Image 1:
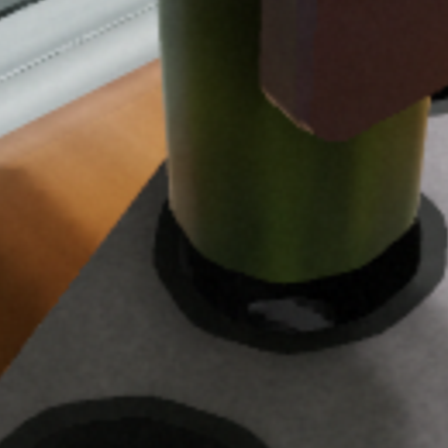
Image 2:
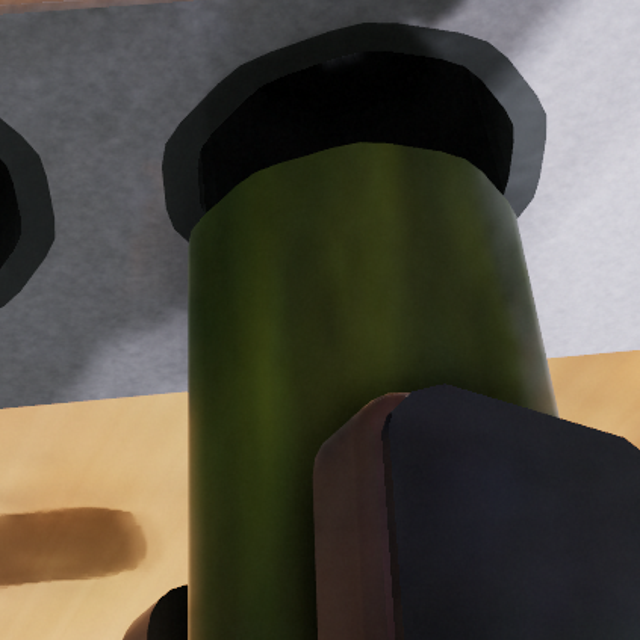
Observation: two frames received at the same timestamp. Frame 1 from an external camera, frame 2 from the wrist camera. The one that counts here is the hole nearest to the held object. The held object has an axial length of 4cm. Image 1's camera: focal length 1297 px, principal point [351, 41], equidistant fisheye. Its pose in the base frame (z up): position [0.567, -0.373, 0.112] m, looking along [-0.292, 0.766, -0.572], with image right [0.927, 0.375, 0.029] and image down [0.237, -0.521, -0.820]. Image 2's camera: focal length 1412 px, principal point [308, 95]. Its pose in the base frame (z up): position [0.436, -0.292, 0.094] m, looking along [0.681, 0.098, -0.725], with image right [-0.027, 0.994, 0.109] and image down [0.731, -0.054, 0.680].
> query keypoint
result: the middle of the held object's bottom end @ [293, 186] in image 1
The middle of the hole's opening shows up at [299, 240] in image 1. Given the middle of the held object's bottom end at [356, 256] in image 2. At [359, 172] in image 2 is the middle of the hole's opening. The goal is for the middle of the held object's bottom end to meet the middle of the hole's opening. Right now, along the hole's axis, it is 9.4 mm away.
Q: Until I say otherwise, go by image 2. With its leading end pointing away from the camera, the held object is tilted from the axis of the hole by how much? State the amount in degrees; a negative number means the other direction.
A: -1

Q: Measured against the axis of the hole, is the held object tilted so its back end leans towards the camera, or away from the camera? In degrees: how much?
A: away, 1°

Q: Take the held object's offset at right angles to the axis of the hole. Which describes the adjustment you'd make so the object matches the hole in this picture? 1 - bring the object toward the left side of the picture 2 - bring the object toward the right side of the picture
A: 2

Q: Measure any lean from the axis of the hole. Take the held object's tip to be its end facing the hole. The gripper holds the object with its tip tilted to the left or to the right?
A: The tip is tilted to the right.

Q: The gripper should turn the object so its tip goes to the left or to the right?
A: So the tip goes to the left.

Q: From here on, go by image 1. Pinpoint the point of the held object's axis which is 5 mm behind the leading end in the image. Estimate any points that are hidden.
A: [294, 152]

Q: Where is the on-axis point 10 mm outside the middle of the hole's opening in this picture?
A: [299, 173]

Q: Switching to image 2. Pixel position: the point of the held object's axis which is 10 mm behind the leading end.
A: [367, 358]

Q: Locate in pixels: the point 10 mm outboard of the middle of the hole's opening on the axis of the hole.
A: [376, 260]

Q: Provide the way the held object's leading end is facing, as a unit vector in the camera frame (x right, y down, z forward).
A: [-0.06, -0.71, 0.71]

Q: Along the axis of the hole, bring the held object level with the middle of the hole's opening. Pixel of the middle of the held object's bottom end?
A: [341, 173]

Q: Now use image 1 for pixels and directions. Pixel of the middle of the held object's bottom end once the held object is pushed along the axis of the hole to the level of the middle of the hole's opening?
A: [293, 249]

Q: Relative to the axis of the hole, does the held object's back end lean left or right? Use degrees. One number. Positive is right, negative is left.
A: 1

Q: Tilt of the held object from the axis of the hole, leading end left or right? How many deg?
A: left, 1°
